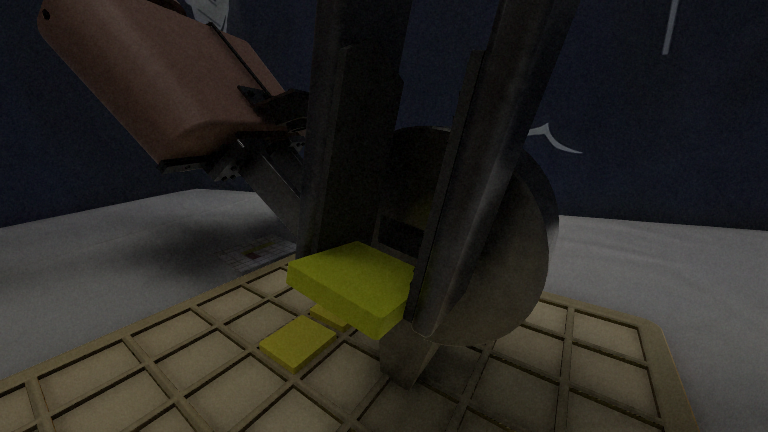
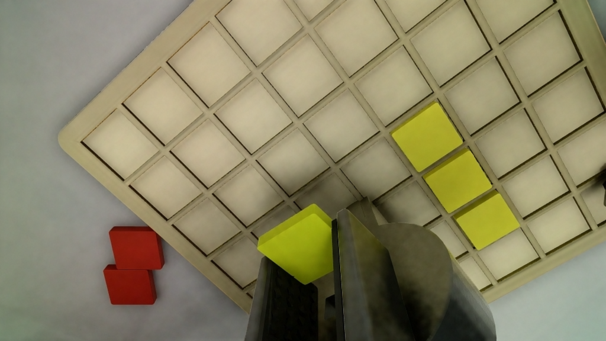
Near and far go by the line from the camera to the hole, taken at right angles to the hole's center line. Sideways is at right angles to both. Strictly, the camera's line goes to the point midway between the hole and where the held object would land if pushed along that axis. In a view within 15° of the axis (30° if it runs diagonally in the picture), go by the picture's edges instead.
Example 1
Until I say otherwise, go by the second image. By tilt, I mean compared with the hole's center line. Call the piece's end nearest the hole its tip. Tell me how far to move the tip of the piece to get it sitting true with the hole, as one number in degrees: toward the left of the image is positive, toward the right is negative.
6°

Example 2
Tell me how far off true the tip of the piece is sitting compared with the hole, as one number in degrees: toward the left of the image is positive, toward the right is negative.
-6°

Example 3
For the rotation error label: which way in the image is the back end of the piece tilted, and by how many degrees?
Left, 6°

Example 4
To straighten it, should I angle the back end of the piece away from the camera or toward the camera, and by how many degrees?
Away from the camera, 7 degrees
